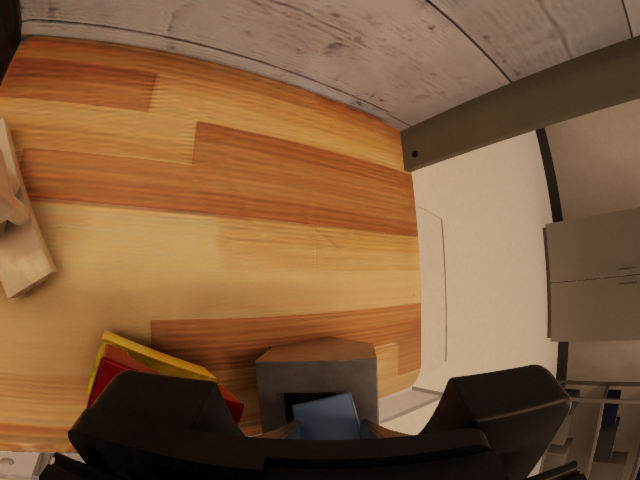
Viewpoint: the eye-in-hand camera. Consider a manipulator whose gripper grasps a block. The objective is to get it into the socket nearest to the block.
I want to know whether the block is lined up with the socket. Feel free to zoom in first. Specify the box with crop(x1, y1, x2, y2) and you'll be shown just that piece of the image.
crop(260, 300, 440, 480)
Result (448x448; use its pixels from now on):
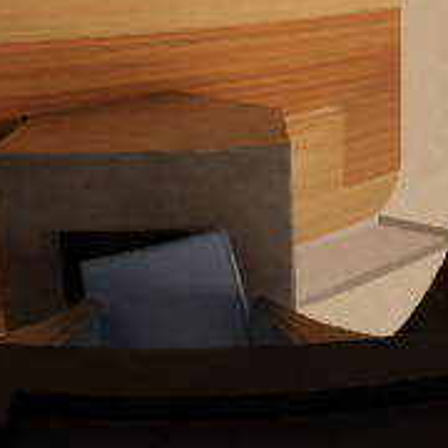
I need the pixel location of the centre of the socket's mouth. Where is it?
(117, 295)
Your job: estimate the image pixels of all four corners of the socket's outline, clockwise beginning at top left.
(38, 230), (188, 229), (195, 355), (51, 354)
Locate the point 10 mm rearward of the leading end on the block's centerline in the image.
(169, 327)
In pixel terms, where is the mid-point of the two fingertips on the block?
(172, 315)
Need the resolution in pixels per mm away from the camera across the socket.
4.2
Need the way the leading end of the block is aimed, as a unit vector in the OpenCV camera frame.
[0.05, 0.11, 0.99]
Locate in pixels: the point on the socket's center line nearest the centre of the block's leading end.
(115, 301)
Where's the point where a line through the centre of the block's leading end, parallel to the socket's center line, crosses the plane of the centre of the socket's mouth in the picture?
(172, 299)
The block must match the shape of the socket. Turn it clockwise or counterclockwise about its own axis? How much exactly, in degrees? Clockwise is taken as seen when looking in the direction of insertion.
12° clockwise
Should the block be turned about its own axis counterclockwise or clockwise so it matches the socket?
Clockwise
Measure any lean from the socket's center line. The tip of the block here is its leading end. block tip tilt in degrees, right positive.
-3
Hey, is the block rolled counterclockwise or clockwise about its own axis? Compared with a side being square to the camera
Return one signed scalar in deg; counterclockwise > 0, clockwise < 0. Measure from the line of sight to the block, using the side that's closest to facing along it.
19
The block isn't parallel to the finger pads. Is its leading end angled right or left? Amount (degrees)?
2° right
